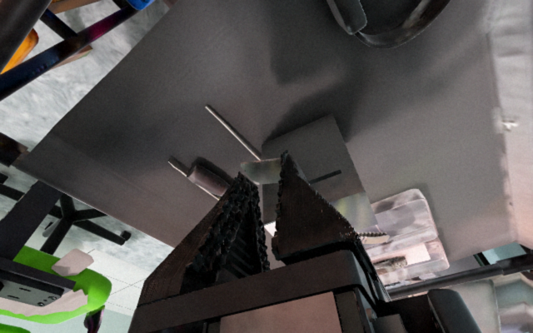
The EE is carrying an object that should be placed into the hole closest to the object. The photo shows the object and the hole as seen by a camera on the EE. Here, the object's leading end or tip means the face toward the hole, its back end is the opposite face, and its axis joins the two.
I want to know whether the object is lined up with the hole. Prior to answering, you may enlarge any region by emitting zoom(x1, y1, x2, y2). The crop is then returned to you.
zoom(170, 110, 370, 310)
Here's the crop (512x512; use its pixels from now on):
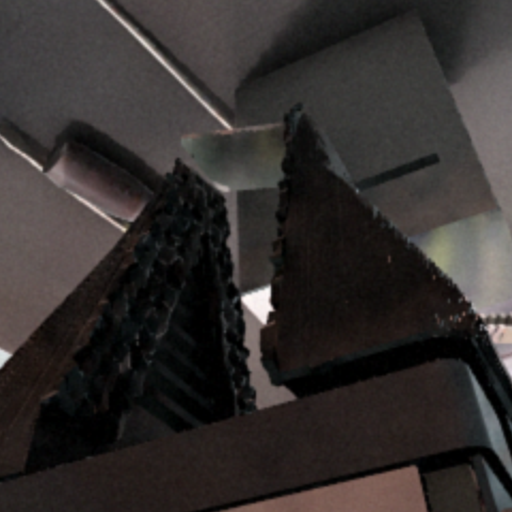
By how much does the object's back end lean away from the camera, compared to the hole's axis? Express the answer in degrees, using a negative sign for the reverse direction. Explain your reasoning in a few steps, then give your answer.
Leading end at (272, 186)
20 mm back along its center line: (231, 129)
If it were straight, that would be at (231, 129)
The difference has a component of 0.5 px toward the camera
At about 2.72 px/mm, that's 0.5 / 2.72 = 0.2 mm
Its back end leans asin(0.2 / 20) = 1° that way, so its leading end points away from the camera
=> -1
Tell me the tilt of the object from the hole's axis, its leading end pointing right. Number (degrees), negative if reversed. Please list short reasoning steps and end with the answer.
Leading end at (272, 186)
20 mm back along its center line: (231, 129)
If it were straight, that would be at (231, 129)
The difference has a component of 0.0 px right
At about 4.67 px/mm, that's 0.0 / 4.67 = 0.0 mm
Its back end leans asin(0.0 / 20) = 0° that way
=> 0
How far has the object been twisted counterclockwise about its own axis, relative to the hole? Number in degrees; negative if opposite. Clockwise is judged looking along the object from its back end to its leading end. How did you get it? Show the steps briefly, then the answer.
Across its leading end, its midline runs from (220, 190) to (330, 181)
Matched to the hole, that would run from (217, 207) to (331, 163)
So it's rolled about 20° clockwise
=> -20
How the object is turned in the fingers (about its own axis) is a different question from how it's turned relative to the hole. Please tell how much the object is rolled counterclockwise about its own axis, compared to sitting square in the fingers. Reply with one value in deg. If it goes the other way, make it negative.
-21
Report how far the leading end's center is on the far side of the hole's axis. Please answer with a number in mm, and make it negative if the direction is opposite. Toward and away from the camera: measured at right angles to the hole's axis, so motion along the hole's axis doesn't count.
-2.4
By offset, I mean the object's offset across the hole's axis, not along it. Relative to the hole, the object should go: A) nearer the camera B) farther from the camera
B
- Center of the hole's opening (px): (377, 179)
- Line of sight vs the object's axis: 48°
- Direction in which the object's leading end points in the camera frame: [0.47, 0.64, 0.61]
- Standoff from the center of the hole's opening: 19.1 mm
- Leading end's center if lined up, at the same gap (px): (348, 129)
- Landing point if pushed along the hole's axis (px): (307, 232)
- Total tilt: 1°
